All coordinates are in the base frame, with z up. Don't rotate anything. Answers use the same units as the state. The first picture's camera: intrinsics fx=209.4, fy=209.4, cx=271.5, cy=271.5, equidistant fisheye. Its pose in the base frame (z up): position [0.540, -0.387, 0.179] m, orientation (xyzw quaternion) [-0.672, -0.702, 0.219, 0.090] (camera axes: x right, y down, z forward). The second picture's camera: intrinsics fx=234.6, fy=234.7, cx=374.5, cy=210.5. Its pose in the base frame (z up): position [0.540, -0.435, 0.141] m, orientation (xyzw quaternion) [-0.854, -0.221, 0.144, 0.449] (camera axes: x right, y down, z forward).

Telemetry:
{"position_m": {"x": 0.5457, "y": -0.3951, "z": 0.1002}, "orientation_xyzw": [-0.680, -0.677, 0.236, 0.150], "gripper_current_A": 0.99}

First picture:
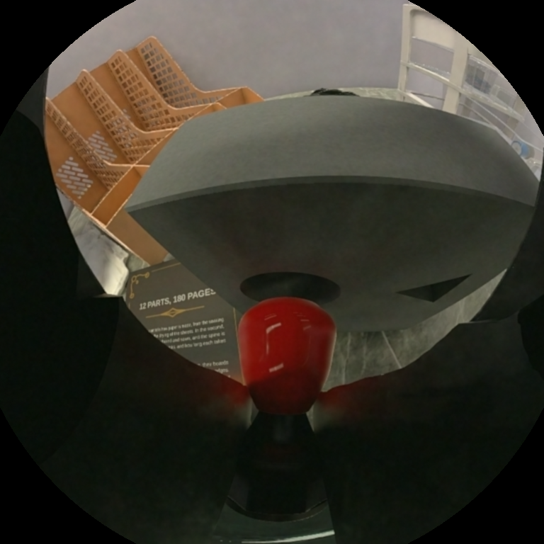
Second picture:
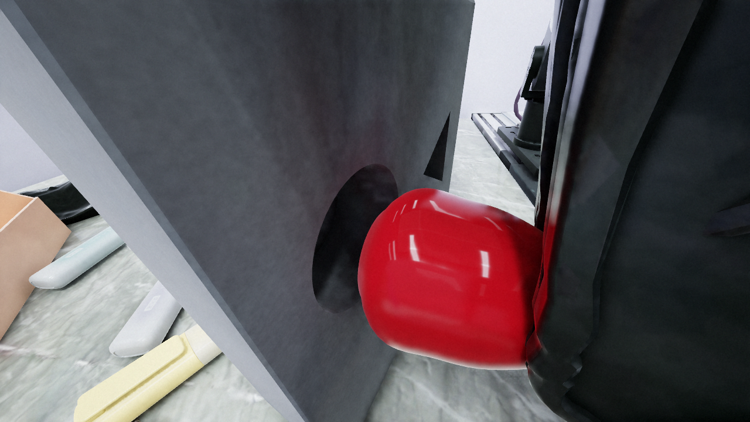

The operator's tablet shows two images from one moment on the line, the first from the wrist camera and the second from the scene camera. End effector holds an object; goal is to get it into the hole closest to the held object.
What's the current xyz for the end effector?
{"x": 0.5457, "y": -0.3951, "z": 0.1002}

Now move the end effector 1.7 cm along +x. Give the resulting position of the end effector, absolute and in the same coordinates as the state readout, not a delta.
{"x": 0.5627, "y": -0.3951, "z": 0.1002}

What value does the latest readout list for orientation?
[-0.680, -0.677, 0.236, 0.150]
